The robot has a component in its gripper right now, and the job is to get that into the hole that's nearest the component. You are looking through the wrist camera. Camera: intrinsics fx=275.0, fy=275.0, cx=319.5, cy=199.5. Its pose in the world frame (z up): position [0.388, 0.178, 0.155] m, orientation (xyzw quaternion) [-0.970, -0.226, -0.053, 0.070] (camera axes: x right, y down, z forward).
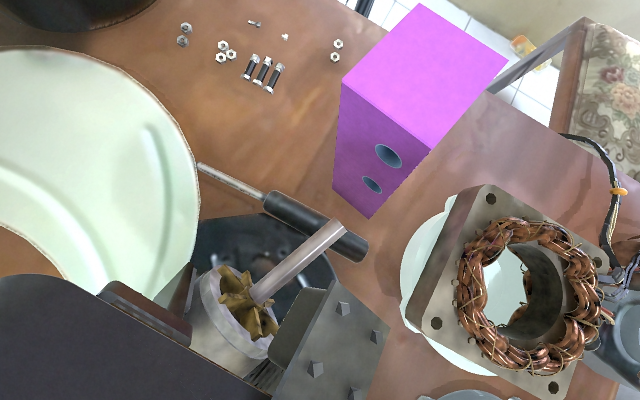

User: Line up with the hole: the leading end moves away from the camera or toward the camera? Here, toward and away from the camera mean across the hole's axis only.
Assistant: toward
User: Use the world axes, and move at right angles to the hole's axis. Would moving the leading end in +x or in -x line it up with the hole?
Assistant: -x
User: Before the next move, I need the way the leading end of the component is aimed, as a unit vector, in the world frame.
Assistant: [0.39, 0.91, 0.16]
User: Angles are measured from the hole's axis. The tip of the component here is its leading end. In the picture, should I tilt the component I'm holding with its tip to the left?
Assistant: Yes
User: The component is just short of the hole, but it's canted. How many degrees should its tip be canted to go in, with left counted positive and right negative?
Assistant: +8°
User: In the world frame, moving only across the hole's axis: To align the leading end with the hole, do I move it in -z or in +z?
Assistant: +z
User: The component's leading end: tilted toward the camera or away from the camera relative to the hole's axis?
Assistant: toward
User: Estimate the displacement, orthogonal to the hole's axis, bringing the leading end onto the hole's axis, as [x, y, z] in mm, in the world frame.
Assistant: [-1.9, 0.6, 4.9]
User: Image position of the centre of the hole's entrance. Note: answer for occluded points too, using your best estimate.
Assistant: (371, 184)
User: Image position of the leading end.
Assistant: (341, 223)
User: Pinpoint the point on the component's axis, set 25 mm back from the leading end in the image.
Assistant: (303, 255)
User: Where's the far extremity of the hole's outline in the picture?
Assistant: (369, 187)
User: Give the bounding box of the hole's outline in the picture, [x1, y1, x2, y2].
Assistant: [363, 176, 381, 192]
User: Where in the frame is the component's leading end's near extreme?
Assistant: (341, 223)
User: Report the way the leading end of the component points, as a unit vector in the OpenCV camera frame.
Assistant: [0.76, -0.65, 0.01]
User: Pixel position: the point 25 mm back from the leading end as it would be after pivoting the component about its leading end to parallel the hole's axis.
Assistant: (308, 261)
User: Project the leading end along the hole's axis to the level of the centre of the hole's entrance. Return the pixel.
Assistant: (371, 189)
